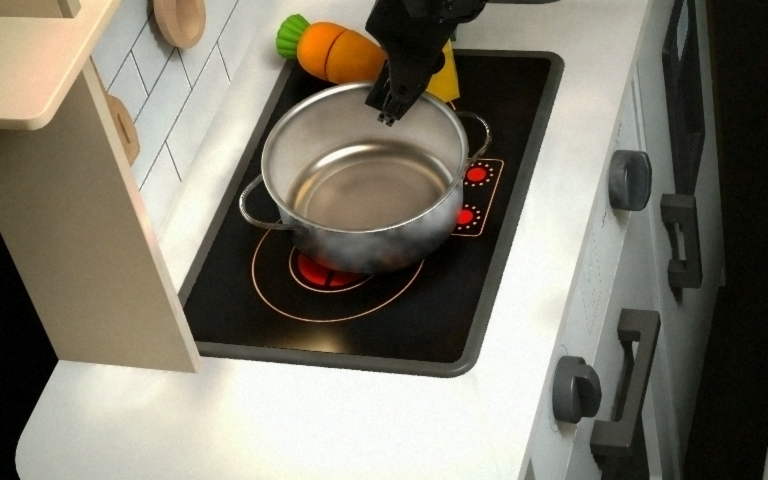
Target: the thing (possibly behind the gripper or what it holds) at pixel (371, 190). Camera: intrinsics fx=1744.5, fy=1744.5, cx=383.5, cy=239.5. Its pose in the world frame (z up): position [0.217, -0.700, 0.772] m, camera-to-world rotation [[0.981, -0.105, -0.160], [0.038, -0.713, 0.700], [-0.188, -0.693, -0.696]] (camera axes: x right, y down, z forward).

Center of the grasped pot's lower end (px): x=373, y=211
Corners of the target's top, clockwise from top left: x=299, y=50, x=553, y=57, x=459, y=364, x=168, y=338
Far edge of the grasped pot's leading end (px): x=358, y=154
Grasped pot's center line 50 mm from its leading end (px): x=364, y=155
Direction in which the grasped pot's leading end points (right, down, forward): [0.10, 0.64, 0.76]
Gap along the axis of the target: 10.3 mm
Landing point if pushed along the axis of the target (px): x=376, y=223
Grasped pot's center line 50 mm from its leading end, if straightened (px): x=357, y=151
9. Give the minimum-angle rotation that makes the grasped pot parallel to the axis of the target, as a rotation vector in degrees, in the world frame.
[-4, -5, 0]
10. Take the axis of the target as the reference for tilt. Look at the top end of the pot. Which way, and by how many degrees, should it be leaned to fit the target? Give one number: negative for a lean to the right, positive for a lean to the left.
+4°
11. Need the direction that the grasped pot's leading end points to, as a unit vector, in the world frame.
[-0.09, 0.08, -0.99]
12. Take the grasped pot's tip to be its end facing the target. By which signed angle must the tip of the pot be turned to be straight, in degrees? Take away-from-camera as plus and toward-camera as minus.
-6°
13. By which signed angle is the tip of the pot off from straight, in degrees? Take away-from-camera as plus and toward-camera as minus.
+6°
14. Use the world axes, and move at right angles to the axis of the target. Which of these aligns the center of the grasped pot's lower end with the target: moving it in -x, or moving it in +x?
-x
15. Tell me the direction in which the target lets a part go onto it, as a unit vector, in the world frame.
[0.00, 0.00, -1.00]
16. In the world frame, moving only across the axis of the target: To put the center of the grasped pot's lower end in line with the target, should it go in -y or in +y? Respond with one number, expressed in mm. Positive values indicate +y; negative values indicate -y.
29.5
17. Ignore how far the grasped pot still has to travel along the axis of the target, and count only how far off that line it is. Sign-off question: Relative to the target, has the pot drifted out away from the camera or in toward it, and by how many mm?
In toward the camera, 29.8 mm
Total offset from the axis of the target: 29.9 mm
